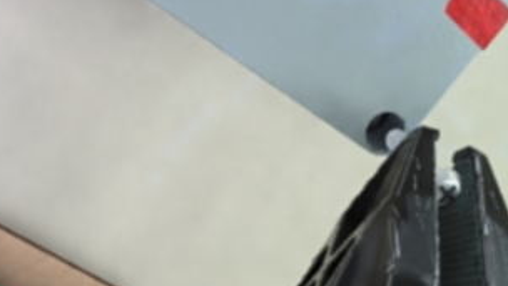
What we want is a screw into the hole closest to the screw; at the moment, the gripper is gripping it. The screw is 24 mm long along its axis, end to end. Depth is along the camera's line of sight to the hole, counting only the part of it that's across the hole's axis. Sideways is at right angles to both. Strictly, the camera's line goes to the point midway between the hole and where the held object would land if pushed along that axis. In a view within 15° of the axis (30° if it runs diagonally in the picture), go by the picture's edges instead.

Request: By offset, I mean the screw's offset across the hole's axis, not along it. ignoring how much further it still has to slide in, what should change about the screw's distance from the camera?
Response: make it closer

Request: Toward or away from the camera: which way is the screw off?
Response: Away from the camera
